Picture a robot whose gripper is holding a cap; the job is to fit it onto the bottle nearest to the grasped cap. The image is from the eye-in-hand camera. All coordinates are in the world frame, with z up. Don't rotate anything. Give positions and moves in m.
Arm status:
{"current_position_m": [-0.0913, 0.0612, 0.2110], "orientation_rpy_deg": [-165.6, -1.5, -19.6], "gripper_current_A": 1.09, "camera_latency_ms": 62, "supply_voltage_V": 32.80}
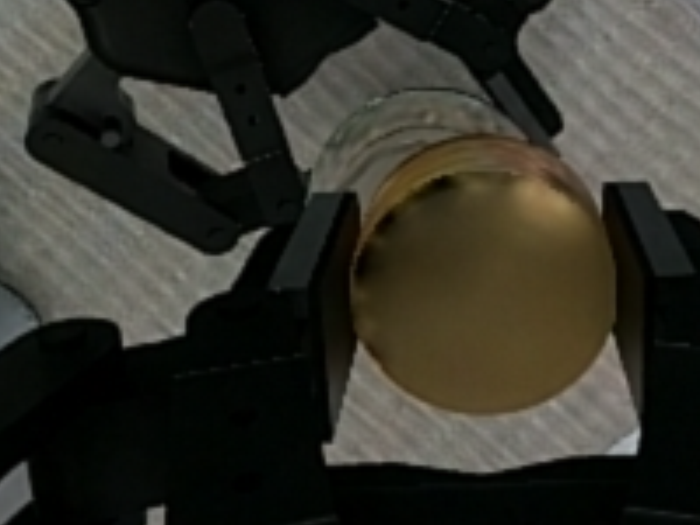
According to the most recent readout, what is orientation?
[-165.6, -1.5, -19.6]
